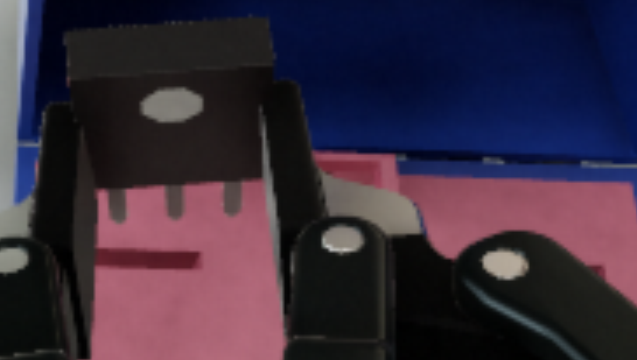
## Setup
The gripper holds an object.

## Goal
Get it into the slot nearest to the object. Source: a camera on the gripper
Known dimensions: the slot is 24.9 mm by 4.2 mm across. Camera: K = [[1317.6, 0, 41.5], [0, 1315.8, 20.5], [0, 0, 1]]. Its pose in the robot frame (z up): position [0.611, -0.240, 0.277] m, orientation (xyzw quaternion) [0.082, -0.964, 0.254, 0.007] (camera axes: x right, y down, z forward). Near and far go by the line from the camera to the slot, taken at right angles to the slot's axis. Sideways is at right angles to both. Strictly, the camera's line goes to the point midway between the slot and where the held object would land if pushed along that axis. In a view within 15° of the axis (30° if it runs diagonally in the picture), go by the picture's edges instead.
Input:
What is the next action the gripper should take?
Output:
Swing the object's back end 11° right and 3° toward the camera, pivoting on its lower end. Roll it 2° clockwise, as seen from its back end. Shift the object 3.3 mm left and 3.2 mm away from the camera. Then push it straight in.
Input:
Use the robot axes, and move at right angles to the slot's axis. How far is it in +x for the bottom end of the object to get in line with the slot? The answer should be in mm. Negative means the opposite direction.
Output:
2.5
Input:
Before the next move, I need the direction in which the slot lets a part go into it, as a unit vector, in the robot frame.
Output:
[0.00, 0.00, -1.00]
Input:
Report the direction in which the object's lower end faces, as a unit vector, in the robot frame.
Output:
[-0.17, 0.09, -0.98]
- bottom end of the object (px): (175, 218)
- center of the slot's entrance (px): (141, 259)
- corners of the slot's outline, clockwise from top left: (80, 247), (201, 251), (202, 271), (80, 266)
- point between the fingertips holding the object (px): (174, 137)
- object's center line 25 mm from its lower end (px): (172, 147)
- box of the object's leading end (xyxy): [114, 209, 236, 226]
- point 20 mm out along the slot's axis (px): (153, 224)
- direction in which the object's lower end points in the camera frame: [0.10, 0.59, 0.80]
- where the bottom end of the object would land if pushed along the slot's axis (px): (151, 279)
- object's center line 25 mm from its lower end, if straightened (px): (197, 163)
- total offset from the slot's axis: 4.7 mm
